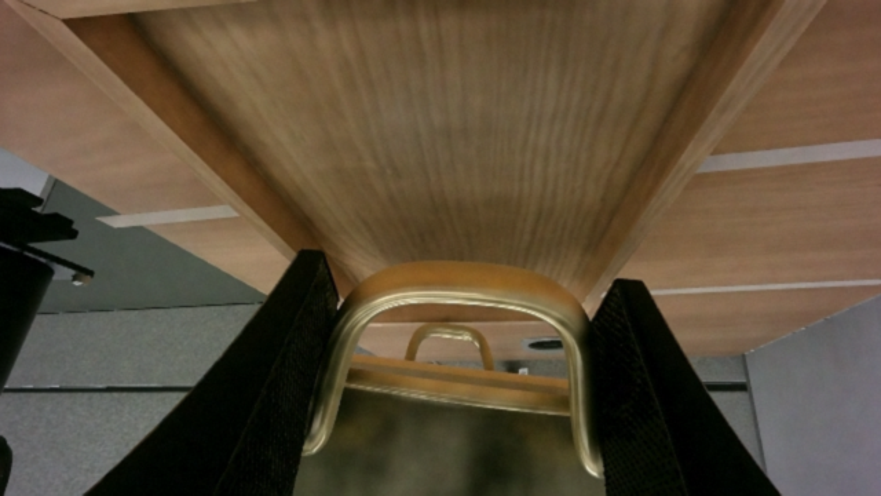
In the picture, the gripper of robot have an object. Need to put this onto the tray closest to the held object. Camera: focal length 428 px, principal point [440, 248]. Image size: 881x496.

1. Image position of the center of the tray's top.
[454, 251]
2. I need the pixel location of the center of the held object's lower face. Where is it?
[457, 309]
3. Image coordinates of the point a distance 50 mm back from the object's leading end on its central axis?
[444, 435]
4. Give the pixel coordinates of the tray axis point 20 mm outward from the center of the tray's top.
[454, 295]
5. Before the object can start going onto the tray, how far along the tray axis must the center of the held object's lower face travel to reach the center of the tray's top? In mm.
25.7 mm
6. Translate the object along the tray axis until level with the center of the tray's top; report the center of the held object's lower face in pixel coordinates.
[457, 253]
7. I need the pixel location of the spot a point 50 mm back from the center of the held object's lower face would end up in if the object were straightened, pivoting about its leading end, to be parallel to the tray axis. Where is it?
[457, 439]
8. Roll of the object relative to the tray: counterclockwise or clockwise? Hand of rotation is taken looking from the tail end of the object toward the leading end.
Clockwise
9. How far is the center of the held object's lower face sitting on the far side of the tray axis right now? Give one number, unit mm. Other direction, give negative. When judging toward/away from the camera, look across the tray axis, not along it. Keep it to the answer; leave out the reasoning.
1.5
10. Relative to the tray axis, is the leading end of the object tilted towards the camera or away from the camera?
Towards
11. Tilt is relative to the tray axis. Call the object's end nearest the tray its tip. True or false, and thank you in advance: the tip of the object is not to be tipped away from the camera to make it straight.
False
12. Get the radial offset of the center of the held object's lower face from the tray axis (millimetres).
2.1 mm
